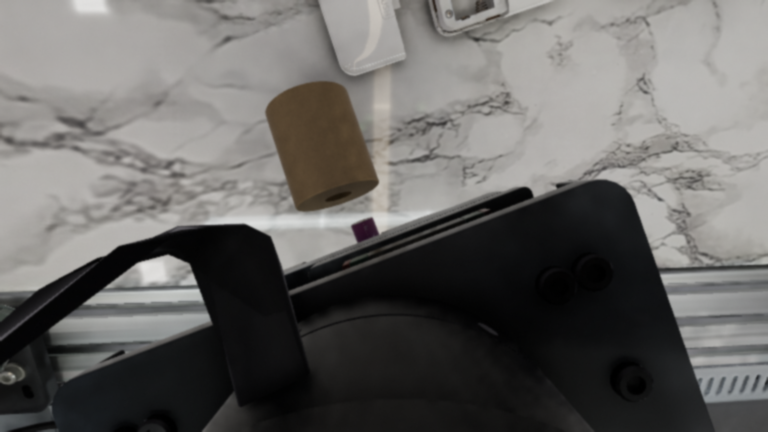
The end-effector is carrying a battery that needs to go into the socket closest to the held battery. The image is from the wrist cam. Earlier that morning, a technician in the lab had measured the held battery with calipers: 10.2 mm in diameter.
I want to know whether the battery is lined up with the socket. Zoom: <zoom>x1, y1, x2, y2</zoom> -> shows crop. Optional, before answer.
<zoom>300, 180, 400, 280</zoom>
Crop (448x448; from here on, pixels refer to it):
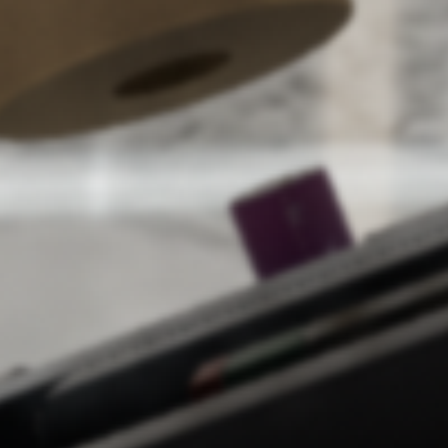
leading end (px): (274, 180)
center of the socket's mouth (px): (172, 74)
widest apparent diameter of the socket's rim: 123 px
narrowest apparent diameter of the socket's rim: 25 px
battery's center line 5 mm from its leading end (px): (293, 228)
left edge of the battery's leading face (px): (224, 200)
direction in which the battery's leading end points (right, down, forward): [-0.36, -0.93, -0.08]
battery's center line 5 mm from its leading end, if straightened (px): (291, 229)
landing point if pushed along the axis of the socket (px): (230, 51)
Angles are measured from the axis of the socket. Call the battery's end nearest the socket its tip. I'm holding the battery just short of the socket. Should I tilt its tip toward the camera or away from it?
Away from the camera.
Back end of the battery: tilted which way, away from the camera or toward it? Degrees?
Away from the camera, 11°
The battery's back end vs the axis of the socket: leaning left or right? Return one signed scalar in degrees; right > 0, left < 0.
3
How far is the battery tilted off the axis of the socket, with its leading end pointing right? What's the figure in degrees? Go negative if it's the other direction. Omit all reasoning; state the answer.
-3
